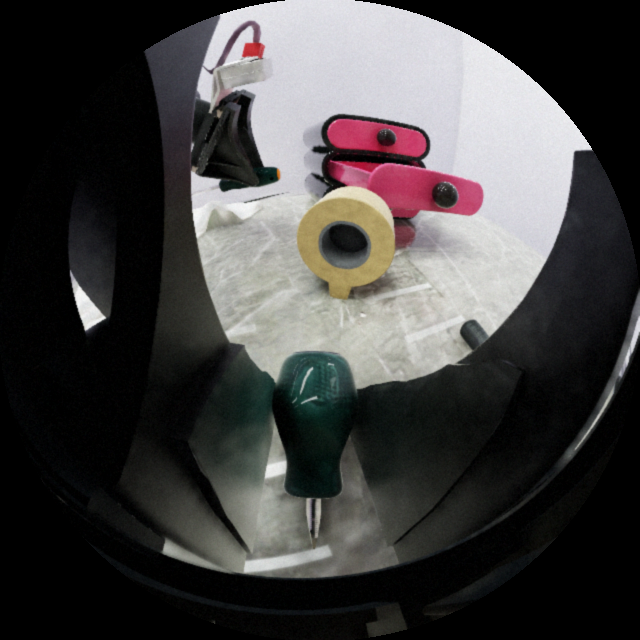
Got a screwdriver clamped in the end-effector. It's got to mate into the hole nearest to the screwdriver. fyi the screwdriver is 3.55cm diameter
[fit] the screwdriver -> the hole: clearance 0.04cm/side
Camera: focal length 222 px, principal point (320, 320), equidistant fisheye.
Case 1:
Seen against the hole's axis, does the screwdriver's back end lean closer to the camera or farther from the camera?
farther
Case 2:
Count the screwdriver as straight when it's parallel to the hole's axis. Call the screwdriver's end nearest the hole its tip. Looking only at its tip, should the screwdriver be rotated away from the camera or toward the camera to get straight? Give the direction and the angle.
Away from the camera, 25°
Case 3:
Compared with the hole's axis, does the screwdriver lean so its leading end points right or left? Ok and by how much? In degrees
19° left
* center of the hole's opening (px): (344, 246)
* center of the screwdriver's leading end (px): (316, 352)
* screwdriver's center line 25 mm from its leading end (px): (315, 411)
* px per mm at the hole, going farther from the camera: 1.1
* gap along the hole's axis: 101.9 mm
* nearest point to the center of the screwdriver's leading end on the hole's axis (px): (301, 348)
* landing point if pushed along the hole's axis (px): (352, 247)
